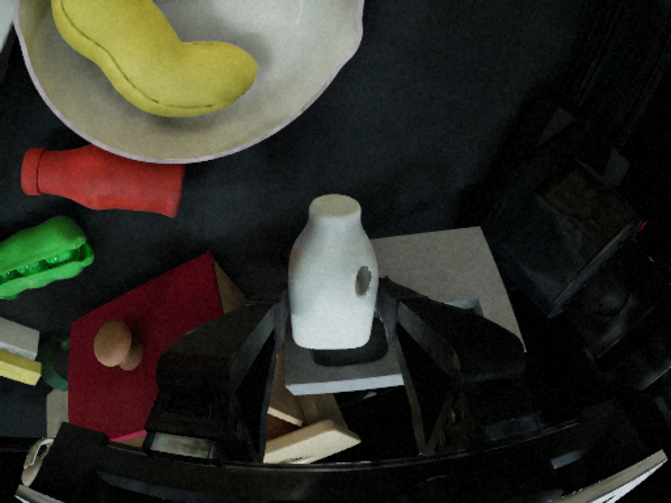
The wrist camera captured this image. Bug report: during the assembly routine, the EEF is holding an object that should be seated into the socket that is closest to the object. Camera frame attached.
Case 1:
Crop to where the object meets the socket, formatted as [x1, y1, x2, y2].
[220, 180, 450, 410]
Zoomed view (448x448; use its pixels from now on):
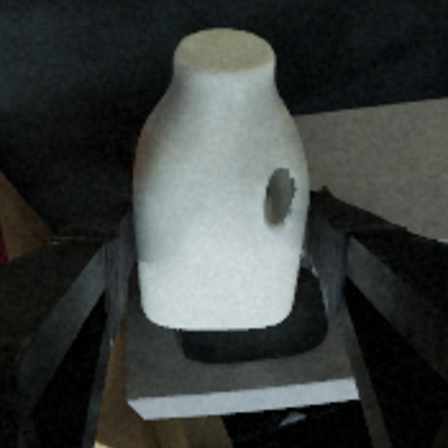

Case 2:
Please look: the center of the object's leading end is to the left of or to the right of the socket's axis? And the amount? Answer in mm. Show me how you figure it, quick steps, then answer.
Leading end at [216, 287], socket at [249, 304]
Gap along the axis ≈ 12.6 mm
Pushed straight in, it lands at [222, 305]
Its miss has a component of 26.7 px left
Scale that way ≈ 3.55 px/mm
Offset = 26.7 / 3.55 = 7.5 mm
=> Left, 7.5 mm

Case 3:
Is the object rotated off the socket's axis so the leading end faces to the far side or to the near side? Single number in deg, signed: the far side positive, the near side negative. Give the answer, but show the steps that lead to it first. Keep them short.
Leading end at [216, 287]
50 mm back along its center line: [221, 135]
If it were straight, that would be at [183, 183]
The difference has a component of 43.5 px to the far side
At about 3.81 px/mm, that's 43.5 / 3.81 = 11.4 mm
Its rear end leans asin(11.4 / 50) = 13° that way, so its leading end points to the near side
=> -13

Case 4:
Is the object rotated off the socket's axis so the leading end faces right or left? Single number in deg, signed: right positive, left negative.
-12
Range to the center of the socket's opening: 18.4 cm
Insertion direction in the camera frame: [0.12, 0.61, 0.78]
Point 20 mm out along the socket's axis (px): [242, 273]
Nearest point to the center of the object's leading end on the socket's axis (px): [245, 285]
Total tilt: 18 degrees
